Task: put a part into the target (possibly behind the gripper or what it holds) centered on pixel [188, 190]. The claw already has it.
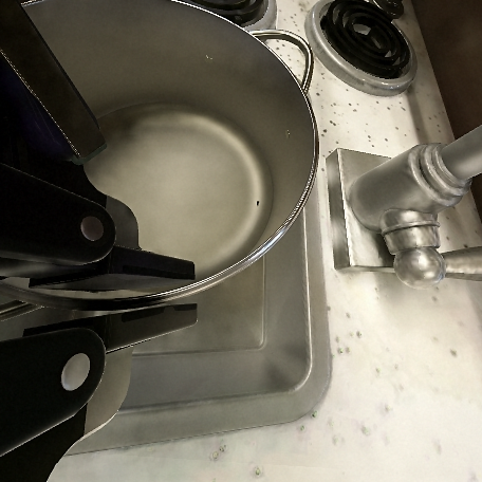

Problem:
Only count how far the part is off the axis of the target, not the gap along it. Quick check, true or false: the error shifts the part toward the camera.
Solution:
True

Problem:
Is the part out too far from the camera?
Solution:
No

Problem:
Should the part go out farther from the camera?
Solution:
Yes

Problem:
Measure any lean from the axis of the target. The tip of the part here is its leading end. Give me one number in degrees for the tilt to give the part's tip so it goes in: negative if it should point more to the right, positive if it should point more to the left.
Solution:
+4°

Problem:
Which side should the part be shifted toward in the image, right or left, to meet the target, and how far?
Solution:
Right, 8.3 mm

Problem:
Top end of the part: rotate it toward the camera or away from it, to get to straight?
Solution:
Toward

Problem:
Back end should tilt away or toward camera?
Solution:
toward

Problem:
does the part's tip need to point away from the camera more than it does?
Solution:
yes
